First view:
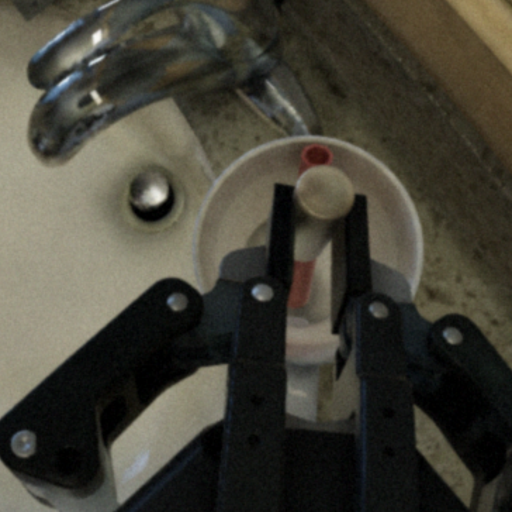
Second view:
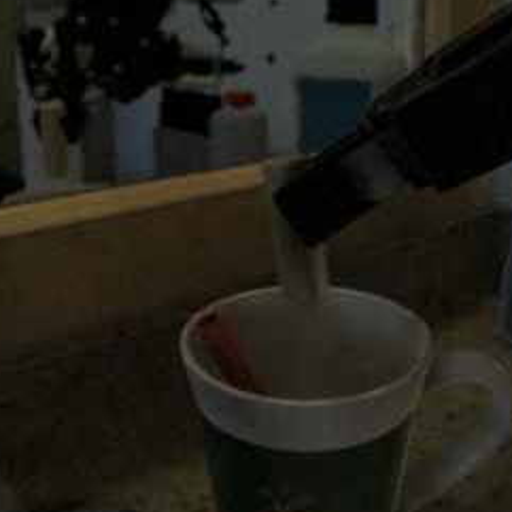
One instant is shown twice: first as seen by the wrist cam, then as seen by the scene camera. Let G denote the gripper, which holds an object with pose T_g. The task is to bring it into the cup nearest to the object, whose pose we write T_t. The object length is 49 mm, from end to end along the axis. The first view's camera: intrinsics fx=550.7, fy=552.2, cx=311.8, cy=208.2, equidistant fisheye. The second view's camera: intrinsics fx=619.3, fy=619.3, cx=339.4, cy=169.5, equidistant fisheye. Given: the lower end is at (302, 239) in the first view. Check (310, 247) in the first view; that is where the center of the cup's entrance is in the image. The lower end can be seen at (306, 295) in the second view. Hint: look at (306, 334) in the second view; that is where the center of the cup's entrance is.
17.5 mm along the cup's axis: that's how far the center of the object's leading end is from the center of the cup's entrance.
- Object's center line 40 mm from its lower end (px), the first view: (320, 201)
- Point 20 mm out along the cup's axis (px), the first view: (313, 240)
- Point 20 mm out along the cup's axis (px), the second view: (307, 284)
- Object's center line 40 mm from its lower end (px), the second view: (289, 183)
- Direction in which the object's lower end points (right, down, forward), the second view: [0.13, 0.98, 0.15]
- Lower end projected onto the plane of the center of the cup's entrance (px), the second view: (306, 339)
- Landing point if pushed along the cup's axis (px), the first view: (300, 246)
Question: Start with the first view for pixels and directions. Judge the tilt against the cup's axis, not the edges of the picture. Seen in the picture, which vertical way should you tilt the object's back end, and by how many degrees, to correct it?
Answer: Down, 8.5°
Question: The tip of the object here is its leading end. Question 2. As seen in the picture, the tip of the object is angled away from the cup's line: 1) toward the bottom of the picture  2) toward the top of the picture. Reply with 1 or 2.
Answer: 1
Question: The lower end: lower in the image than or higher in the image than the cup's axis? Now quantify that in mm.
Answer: Higher, 1 mm
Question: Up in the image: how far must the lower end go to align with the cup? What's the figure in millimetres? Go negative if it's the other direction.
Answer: -1
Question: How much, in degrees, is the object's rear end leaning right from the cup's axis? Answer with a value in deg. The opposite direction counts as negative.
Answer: 4.8
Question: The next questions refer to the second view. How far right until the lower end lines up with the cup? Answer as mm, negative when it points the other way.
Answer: 0
